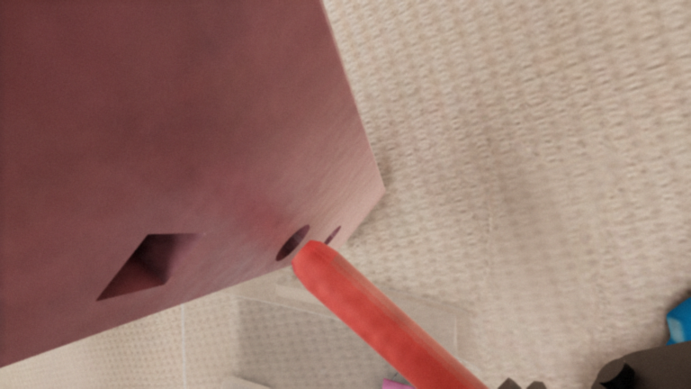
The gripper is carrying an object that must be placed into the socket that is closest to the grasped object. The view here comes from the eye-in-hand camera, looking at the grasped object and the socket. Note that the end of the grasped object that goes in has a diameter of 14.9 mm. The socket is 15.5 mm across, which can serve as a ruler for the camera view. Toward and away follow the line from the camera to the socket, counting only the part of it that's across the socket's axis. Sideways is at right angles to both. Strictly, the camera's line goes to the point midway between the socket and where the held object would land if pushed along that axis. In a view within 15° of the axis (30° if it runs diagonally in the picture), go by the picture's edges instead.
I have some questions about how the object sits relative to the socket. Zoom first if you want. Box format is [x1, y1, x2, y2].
[220, 150, 440, 370]
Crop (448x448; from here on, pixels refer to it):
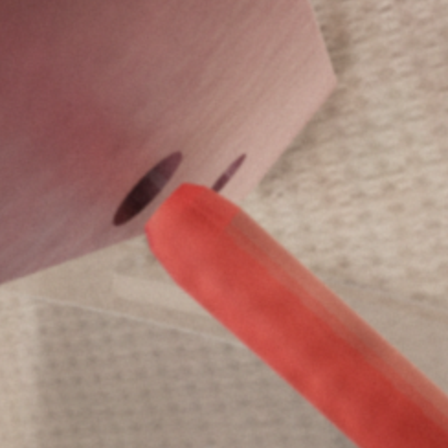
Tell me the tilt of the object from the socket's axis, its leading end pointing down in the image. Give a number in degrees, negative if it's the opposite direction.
-1
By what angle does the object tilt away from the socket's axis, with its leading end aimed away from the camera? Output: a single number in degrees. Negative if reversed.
-7
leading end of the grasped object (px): (164, 204)
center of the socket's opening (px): (149, 188)
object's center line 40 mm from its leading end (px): (362, 388)
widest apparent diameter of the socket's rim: 100 px
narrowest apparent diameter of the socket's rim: 23 px
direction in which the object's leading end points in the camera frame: [-0.74, -0.66, 0.10]
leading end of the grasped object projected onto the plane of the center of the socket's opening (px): (144, 185)
